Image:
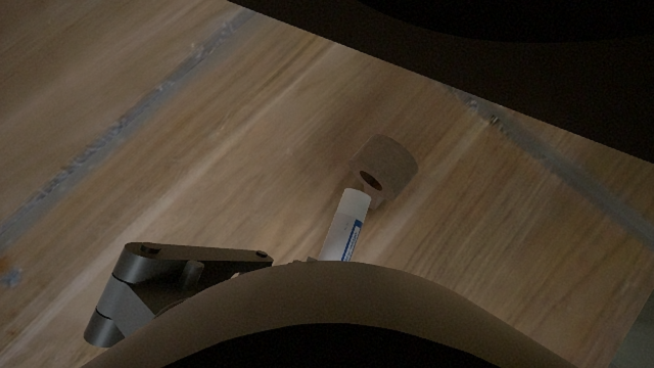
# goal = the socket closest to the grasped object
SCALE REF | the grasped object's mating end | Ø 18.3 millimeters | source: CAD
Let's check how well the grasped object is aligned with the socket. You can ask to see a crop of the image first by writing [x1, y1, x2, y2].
[290, 100, 440, 250]
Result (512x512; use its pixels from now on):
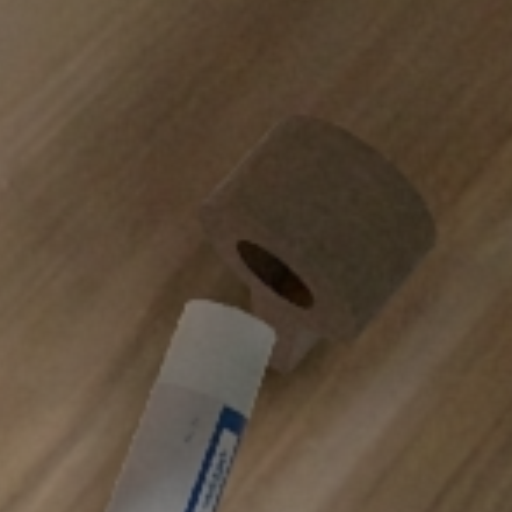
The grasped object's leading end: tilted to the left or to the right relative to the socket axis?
left
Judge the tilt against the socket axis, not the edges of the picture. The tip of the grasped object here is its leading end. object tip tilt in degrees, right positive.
-20
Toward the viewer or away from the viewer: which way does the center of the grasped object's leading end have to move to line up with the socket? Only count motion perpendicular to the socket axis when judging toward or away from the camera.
away
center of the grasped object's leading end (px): (231, 320)
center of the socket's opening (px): (274, 274)
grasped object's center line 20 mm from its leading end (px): (195, 418)
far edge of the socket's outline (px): (265, 285)
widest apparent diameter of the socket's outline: 100 px
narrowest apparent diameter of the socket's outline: 29 px
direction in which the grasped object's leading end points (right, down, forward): [0.36, -0.90, 0.26]
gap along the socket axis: 15.6 mm
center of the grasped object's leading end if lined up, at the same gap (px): (225, 330)
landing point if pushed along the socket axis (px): (283, 261)
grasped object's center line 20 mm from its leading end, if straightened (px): (161, 398)
